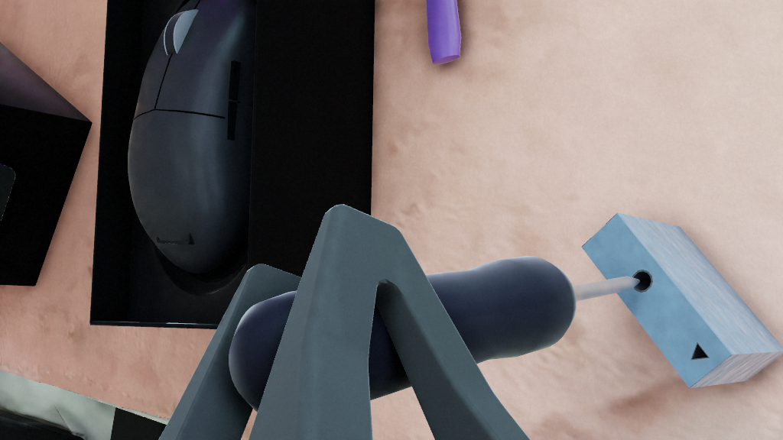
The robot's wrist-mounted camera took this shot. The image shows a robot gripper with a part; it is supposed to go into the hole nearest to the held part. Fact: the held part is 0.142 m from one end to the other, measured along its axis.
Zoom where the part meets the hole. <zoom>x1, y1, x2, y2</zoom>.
<zoom>570, 210, 670, 310</zoom>
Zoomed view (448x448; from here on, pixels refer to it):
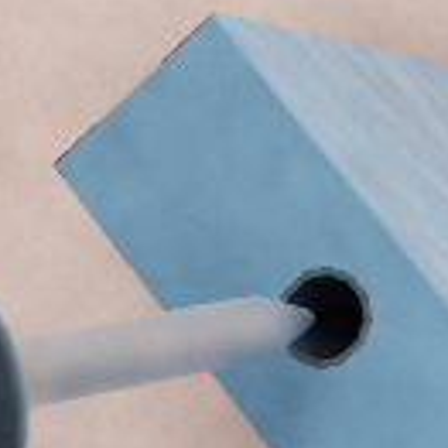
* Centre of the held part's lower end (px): (305, 318)
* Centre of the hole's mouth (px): (323, 317)
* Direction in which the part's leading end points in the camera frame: [0.63, -0.03, 0.78]
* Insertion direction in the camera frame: [0.65, 0.10, 0.75]
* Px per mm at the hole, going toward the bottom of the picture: 16.0
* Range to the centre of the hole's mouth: 25.3 cm
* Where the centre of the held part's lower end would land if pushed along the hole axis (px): (328, 320)
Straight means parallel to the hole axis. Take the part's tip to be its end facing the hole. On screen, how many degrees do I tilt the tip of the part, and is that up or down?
7°, down
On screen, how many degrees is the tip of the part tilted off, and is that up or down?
7°, up
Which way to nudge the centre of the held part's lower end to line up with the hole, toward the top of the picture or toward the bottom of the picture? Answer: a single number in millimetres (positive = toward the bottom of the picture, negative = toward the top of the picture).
0
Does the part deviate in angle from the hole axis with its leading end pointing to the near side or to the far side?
Far side
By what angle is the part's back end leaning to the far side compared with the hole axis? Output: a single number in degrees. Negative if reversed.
-2
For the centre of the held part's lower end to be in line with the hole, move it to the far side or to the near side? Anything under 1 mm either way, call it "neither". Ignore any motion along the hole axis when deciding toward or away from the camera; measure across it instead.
neither
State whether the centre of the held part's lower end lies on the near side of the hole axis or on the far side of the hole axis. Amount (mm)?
0 mm
